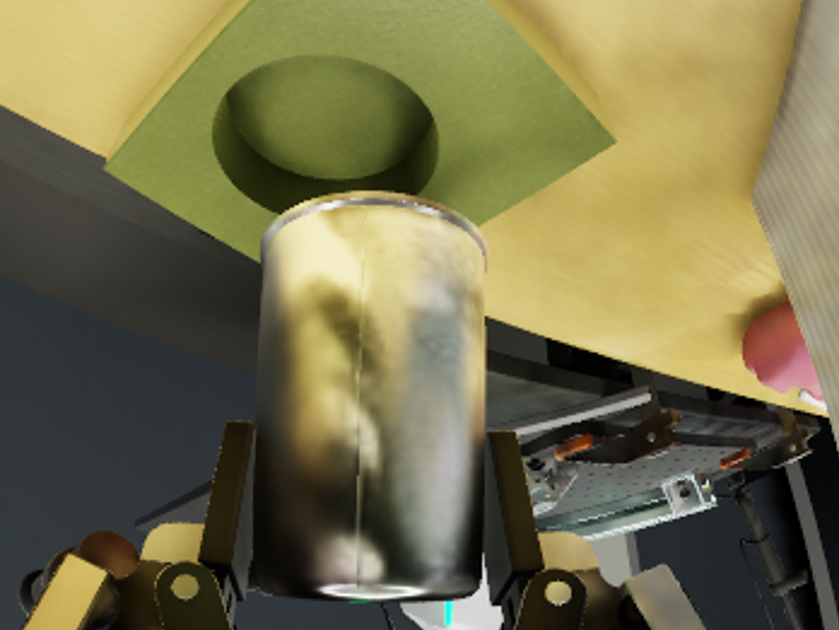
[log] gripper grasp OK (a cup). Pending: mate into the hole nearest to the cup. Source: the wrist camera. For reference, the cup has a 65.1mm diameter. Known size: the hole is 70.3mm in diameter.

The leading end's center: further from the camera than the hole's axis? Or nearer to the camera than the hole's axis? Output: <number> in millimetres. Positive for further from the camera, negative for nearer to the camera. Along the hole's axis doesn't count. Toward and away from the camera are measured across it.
12.7
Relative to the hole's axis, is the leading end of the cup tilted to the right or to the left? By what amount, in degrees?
0°
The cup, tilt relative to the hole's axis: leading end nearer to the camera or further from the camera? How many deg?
4° nearer
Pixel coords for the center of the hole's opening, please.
(324, 150)
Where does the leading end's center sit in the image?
(374, 262)
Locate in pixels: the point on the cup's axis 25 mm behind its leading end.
(372, 342)
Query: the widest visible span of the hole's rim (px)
229
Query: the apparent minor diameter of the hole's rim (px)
168
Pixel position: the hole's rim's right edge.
(438, 158)
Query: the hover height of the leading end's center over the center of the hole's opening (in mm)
31.3
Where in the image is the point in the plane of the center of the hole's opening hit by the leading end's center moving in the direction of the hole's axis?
(375, 183)
